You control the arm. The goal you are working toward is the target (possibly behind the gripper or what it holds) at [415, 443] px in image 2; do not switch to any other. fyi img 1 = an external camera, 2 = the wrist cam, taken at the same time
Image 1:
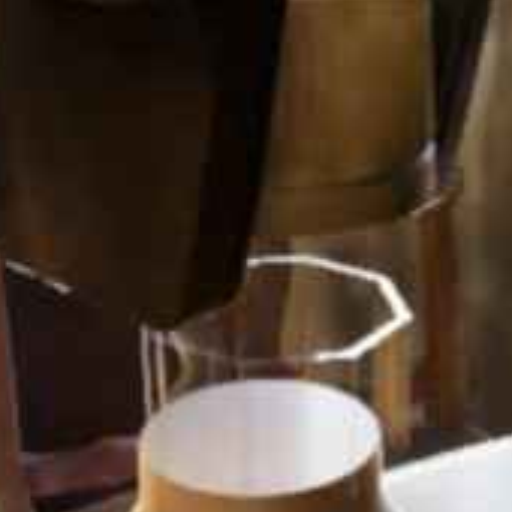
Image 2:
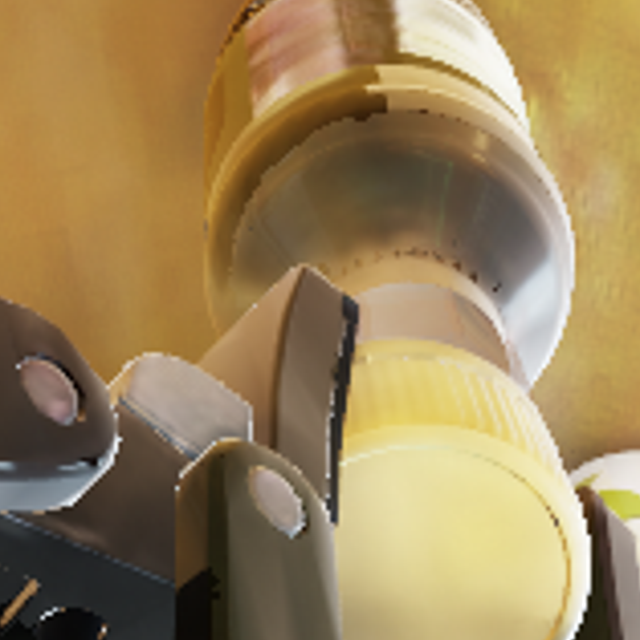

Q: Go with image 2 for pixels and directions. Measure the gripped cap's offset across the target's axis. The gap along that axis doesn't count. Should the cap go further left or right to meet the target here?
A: right
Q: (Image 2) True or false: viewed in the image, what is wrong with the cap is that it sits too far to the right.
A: False
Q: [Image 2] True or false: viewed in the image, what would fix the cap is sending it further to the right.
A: True
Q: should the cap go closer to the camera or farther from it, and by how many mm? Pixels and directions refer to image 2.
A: farther from the camera, 2.5 mm
